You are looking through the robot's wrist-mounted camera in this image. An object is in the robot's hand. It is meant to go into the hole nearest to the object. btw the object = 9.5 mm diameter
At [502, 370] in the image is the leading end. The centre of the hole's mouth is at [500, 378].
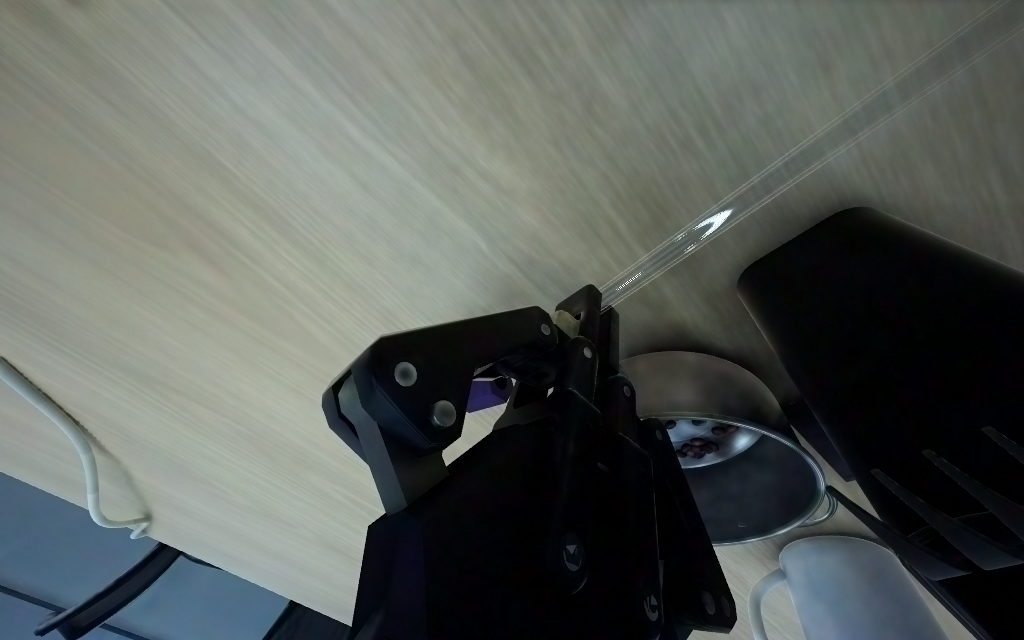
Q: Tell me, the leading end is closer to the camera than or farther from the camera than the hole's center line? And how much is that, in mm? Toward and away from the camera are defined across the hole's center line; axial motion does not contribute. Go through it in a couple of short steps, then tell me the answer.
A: Leading end at [502, 370], hole at [500, 378]
Gap along the axis ≈ 2.0 mm
Pushed straight in, it lands at [499, 371]
Its miss has a component of 1.2 px farther from the camera
Scale that way ≈ 1.04 px/mm
Offset = 1.2 / 1.04 = 1.2 mm
So: farther, 1.2 mm
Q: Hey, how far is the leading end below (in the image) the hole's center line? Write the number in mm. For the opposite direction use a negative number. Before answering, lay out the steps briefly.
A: Leading end at [502, 370], hole at [500, 378]
Gap along the axis ≈ 2.0 mm
Pushed straight in, it lands at [499, 371]
Its miss has a component of 7.5 px up in the image
Scale that way ≈ 1.96 px/mm
Offset = 7.5 / 1.96 = 3.8 mm
So: -3.8
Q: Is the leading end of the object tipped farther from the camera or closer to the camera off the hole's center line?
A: farther
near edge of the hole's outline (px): [494, 380]
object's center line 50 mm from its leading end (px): [578, 316]
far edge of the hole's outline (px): [506, 376]
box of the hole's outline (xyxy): [493, 367, 507, 389]
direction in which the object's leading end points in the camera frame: [-0.69, 0.54, 0.47]
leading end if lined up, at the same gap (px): [503, 377]
